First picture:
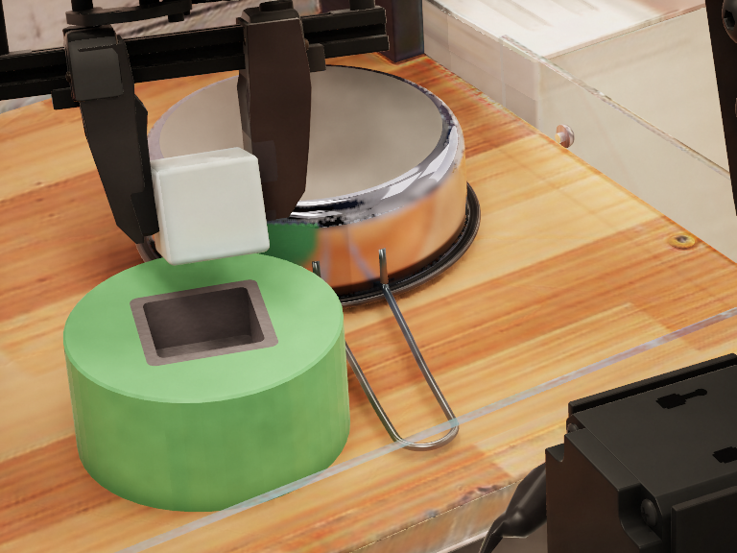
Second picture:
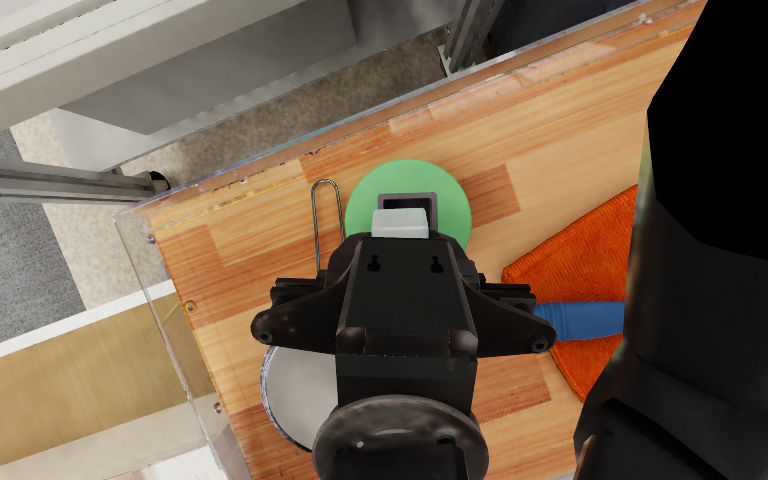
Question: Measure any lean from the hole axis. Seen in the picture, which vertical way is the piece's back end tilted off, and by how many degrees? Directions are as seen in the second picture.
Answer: Down, 21.9°
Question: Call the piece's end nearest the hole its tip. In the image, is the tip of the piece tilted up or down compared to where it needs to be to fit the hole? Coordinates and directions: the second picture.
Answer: up
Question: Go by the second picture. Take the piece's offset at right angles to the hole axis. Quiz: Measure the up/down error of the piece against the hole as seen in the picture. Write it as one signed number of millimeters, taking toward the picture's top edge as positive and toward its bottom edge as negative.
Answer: -3.7 mm
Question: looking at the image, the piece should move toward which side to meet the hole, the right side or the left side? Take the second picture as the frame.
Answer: the right side
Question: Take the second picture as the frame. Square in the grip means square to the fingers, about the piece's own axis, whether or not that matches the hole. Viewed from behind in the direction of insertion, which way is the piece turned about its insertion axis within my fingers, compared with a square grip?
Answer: Anticlockwise
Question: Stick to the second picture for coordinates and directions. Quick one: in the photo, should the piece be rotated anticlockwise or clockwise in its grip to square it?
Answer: It should be rotated clockwise in its grip.
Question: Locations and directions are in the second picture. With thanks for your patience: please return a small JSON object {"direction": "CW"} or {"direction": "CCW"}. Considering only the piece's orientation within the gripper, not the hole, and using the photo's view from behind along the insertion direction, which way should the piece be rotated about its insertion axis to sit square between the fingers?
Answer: {"direction": "CW"}
